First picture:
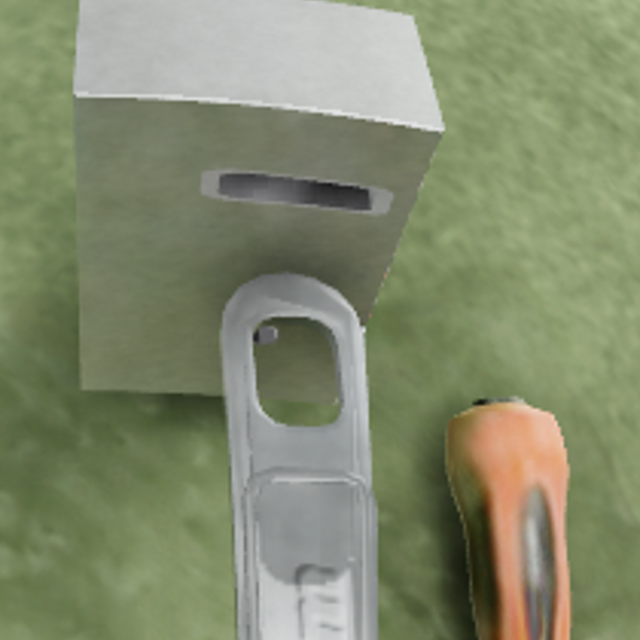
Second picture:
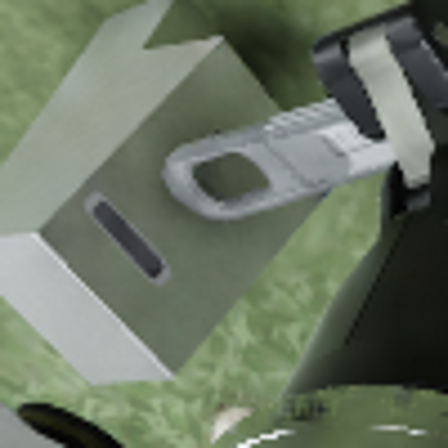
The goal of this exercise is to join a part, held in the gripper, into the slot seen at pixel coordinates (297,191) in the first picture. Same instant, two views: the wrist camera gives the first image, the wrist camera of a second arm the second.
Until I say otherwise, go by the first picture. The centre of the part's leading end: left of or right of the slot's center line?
Left
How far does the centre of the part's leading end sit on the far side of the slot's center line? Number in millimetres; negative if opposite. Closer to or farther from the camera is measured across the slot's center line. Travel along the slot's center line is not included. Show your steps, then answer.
The first picture: leading end at (287, 277), slot at (297, 191)
The second picture: leading end at (177, 192), slot at (128, 239)
Let g be the gap along the axis, d the offset away from the first picture's camera, and s the offset to the right in the first picture
s ≈ -3.1 mm
In the first picture it looks 16.0 mm out along the axis: 0.69 g + 0.73 d + 0.01 s = 16.0
In the second picture it looks -11.4 mm across the axis (down is positive): -0.76 d - 0.65 s = -11.4
Solving: g = 4.6 mm, d = 17.7 mm
=> 17.7
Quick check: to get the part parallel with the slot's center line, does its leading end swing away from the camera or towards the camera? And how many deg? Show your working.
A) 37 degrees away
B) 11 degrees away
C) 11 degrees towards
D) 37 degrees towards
If it were straight, the part would be seen about 48° from end-on
It's seen about 59° from end-on
Its rear end leans 59 - 48 = 11° away from the camera, so its leading end points towards the camera
=> B
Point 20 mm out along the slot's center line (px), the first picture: (306, 274)
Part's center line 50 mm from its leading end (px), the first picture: (301, 536)
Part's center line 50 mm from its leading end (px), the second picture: (319, 149)
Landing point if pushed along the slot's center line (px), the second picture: (166, 194)
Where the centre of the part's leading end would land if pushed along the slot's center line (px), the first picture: (285, 258)
